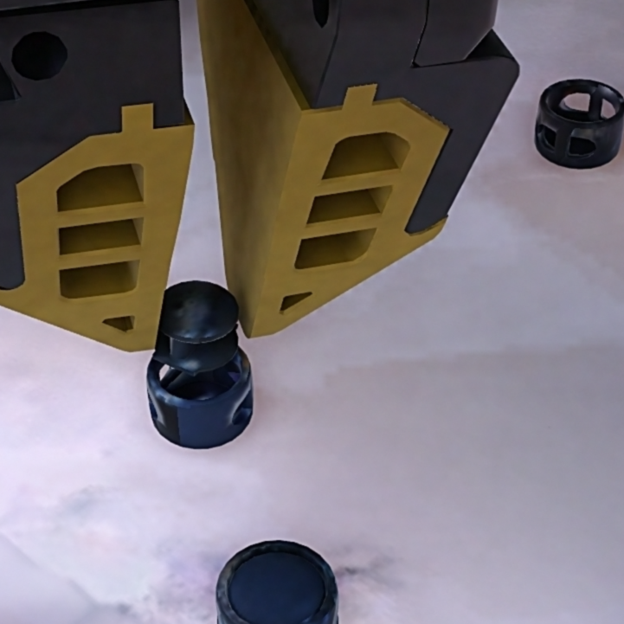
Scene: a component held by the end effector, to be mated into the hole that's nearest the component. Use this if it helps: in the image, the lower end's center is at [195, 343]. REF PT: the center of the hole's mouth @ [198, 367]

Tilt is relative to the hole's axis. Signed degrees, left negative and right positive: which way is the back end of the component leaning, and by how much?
+4°

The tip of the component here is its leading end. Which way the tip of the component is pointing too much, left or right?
It points too much to the left.

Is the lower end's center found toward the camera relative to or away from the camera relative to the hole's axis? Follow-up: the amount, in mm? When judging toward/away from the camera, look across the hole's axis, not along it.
away, 3.1 mm

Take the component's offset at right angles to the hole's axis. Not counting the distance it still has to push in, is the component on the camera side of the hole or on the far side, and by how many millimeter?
On the far side, 3.1 mm.

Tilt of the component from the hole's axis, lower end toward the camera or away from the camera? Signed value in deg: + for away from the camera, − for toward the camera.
-1

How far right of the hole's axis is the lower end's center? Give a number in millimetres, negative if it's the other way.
-0.1

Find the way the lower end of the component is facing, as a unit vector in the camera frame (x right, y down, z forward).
[-0.02, 0.74, 0.67]

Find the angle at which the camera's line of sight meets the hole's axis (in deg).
46 degrees

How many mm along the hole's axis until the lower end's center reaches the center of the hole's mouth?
2.2 mm

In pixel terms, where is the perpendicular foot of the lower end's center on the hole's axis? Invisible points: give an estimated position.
[197, 357]

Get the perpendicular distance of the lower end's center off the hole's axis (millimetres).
3.1 mm
